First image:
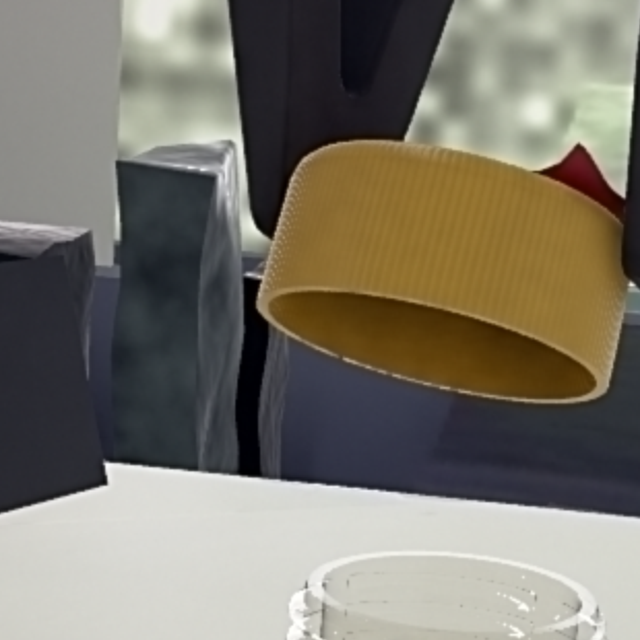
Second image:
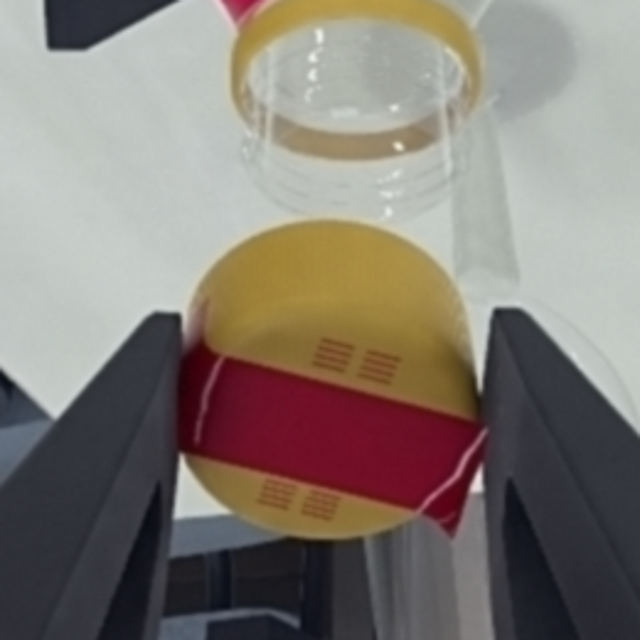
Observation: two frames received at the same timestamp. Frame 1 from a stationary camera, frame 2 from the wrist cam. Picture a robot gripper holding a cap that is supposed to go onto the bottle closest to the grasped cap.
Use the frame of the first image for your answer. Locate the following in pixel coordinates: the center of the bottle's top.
[452, 589]

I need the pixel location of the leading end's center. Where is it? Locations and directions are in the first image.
[432, 348]

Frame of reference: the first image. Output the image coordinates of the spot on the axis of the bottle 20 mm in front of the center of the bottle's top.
[470, 357]

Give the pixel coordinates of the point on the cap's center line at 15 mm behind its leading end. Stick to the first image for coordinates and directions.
[473, 179]

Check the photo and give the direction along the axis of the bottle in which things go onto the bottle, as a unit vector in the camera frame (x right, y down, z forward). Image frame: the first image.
[-0.08, 0.97, 0.23]

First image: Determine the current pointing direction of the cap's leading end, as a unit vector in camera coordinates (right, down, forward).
[-0.22, 0.96, -0.18]

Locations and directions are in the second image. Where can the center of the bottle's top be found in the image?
[357, 173]

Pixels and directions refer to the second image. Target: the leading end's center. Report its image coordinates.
[326, 340]

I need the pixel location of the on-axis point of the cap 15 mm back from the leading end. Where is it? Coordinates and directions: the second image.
[326, 449]

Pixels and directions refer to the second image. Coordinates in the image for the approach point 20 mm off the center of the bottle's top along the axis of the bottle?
[358, 336]

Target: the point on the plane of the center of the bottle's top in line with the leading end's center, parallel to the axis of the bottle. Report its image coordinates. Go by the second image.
[329, 174]

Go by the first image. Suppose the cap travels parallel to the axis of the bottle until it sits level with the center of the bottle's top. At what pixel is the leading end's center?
[415, 583]

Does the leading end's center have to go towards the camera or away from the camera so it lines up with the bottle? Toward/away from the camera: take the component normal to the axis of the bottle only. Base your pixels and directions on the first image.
Towards

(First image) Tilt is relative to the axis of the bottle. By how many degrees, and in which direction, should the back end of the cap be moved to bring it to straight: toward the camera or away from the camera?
23°, toward the camera

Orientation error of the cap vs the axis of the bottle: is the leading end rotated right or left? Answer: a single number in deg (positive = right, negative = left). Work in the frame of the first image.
-9

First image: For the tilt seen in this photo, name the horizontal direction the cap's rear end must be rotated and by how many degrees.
Left, 9°

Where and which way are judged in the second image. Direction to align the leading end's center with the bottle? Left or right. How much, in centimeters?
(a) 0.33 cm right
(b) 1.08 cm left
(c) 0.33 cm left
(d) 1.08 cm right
a

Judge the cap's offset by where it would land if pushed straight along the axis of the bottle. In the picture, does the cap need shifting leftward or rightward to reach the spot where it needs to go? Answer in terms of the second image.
It needs shifting rightward.
